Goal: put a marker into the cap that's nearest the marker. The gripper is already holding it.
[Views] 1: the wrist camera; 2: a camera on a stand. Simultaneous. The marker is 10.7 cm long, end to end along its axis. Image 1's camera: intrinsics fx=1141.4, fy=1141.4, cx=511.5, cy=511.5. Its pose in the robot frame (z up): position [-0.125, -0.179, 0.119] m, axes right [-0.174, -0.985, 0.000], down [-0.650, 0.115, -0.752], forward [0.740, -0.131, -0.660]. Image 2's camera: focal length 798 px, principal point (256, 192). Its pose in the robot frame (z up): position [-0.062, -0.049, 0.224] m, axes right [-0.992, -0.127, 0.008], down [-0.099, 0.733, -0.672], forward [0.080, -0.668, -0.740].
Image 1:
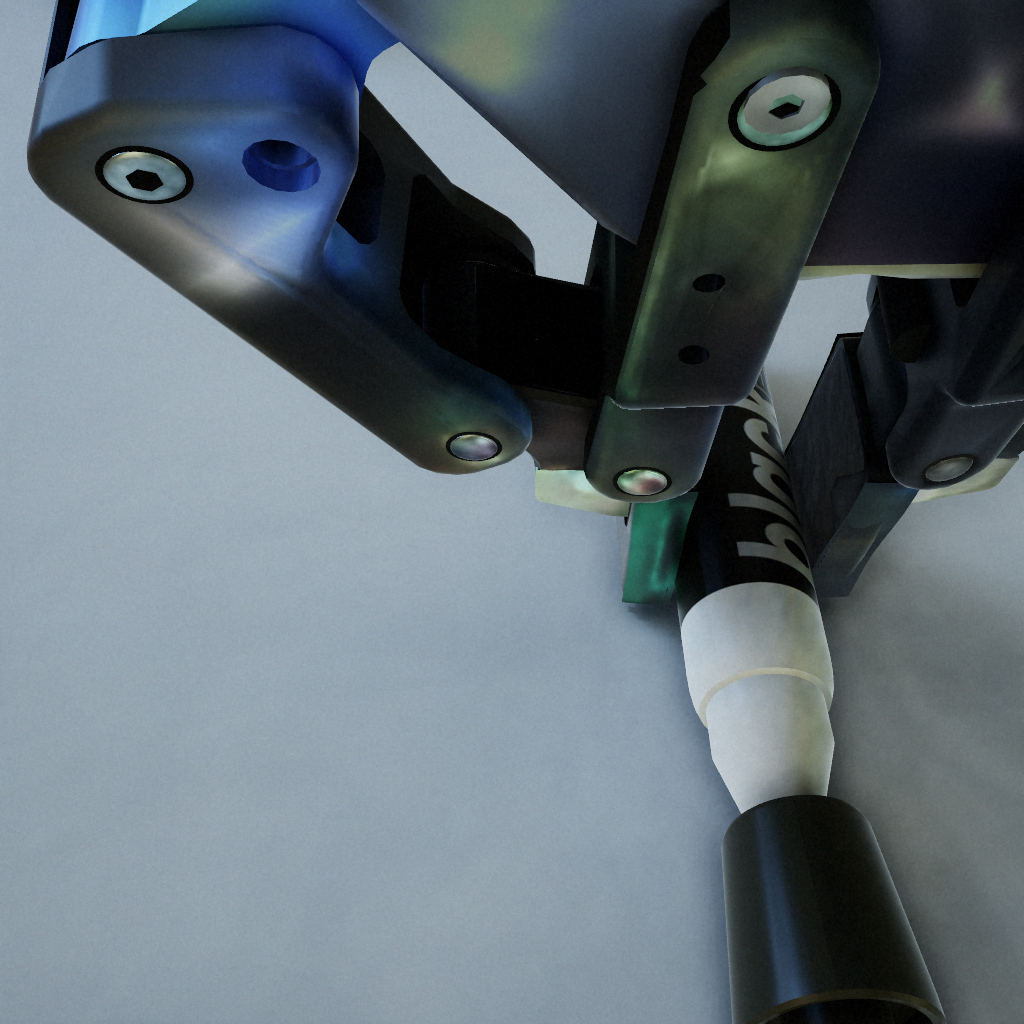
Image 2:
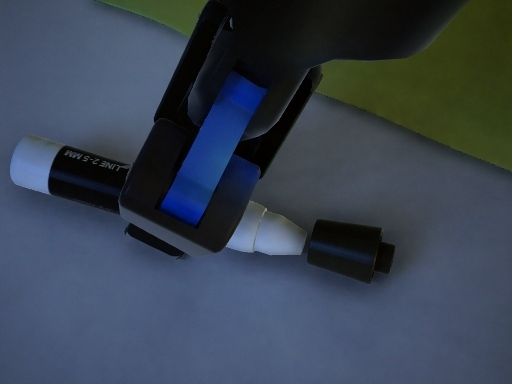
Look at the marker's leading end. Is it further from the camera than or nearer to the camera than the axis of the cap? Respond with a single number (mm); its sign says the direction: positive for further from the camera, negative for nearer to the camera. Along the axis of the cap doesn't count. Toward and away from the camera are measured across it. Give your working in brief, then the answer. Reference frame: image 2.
Image 2: leading end at (303, 243), cap at (312, 241)
Image 1: leading end at (786, 826), cap at (795, 837)
Let g be the gap along the axis, d the offset away from image 2's camera, and s the offset downward in image 2
s ≈ 1.5 mm
In image 2 it looks 2.8 mm out along the axis: 0.99 g - 0.11 d = 2.8
In image 1 it looks 1.4 mm out along the axis: 0.85 g - 0.49 d - 0.2 s = 1.4
Solving: g = 3.0 mm, d = 1.8 mm
Final answer: 1.8
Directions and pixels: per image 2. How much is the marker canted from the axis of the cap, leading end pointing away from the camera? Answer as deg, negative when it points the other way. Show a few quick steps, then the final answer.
Leading end at (303, 243)
50 mm back along its center line: (169, 203)
If it were straight, that would be at (169, 211)
The difference has a component of 2.4 px nearer to the camera
At about 0.83 px/mm, that's 2.4 / 0.83 = 2.9 mm
Its rear end leans asin(2.9 / 50) = 3° that way, so its leading end points further from the camera
Final answer: 3
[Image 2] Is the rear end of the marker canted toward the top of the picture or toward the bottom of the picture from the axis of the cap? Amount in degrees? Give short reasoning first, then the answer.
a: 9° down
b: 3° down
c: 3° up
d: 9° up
Leading end at (303, 243)
50 mm back along its center line: (169, 203)
If it were straight, that would be at (169, 211)
The difference has a component of 8.4 px toward the top of the picture
At about 2.8 px/mm, that's 8.4 / 2.8 = 3.0 mm
Its rear end leans asin(3.0 / 50) = 3° that way, so its leading end points toward the bottom of the picture
Final answer: c
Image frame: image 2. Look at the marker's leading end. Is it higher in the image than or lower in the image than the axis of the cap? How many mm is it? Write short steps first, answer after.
Leading end at (303, 243), cap at (312, 241)
Gap along the axis ≈ 3.1 mm
Pushed straight in, it lands at (312, 245)
Its miss has a component of 4.4 px toward the bottom of the picture
Scale that way ≈ 2.9 px/mm
Offset = 4.4 / 2.9 = 1.5 mm
Final answer: lower, 1.5 mm
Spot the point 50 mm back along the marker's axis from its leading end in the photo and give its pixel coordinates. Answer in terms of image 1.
(729, 510)
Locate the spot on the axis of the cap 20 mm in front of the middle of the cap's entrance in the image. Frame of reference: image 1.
(763, 695)
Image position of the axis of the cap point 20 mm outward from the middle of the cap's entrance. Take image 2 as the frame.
(257, 228)
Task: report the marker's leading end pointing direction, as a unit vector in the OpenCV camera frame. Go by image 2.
[0.95, 0.28, -0.14]
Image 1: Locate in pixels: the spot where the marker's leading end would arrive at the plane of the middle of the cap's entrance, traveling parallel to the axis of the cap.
(791, 849)
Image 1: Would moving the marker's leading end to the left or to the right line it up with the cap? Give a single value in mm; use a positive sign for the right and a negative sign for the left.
0.7
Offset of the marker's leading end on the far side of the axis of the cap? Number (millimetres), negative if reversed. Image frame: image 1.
2.3
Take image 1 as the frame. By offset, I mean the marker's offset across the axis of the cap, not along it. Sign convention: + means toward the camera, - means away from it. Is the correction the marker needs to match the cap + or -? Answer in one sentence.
The correction is +.
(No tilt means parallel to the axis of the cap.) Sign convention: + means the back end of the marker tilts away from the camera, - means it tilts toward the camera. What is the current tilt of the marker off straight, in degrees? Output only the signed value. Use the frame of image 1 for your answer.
-4
